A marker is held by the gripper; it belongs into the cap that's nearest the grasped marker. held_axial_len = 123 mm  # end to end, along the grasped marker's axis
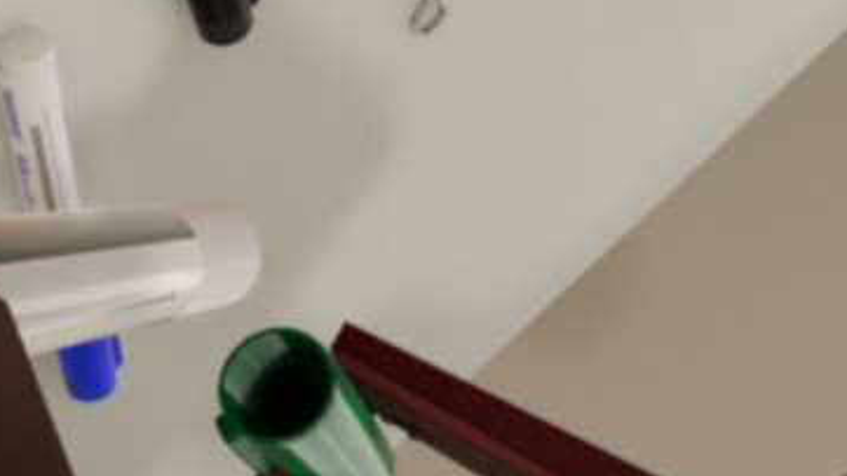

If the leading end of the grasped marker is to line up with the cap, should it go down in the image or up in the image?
Down

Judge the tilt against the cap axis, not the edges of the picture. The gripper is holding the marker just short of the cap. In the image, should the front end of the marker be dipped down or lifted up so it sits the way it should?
down

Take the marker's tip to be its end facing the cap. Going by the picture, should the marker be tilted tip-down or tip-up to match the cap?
tip-down

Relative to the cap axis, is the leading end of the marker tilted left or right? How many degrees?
Right, 2°

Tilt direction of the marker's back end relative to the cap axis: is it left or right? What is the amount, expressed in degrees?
Left, 2°

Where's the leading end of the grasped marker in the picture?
[211, 254]

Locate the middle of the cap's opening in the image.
[276, 384]

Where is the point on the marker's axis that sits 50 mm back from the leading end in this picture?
[59, 278]

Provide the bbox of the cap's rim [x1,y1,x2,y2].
[223, 332, 329, 438]

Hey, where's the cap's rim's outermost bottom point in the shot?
[276, 437]

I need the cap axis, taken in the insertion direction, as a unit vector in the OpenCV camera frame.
[0.29, 0.26, 0.92]

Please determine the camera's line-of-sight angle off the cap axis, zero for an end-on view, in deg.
23°

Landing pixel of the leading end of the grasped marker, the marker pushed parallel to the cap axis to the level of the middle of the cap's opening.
[252, 303]
